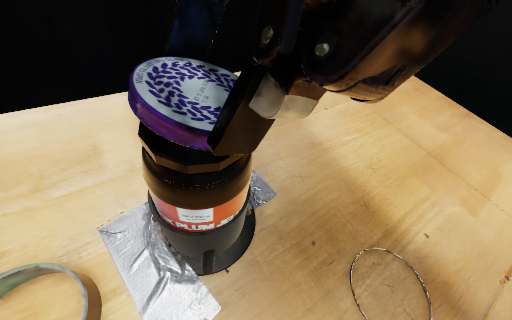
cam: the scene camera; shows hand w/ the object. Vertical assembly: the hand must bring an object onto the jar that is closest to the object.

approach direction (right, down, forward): [-0.16, 0.61, 0.78]
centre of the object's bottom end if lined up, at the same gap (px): x=197, y=106
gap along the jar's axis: 10.0 mm
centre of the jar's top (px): x=198, y=121

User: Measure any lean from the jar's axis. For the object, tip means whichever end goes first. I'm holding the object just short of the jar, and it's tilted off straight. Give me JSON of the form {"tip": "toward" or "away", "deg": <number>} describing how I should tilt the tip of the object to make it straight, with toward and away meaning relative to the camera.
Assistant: {"tip": "away", "deg": 5}

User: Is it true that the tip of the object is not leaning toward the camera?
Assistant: No
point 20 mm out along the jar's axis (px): x=196, y=89
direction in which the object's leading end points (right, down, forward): [-0.35, 0.67, 0.65]

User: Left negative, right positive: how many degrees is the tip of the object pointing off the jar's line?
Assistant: -13°

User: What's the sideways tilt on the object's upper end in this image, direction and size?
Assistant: Right, 13°
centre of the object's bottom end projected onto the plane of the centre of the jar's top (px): x=203, y=120
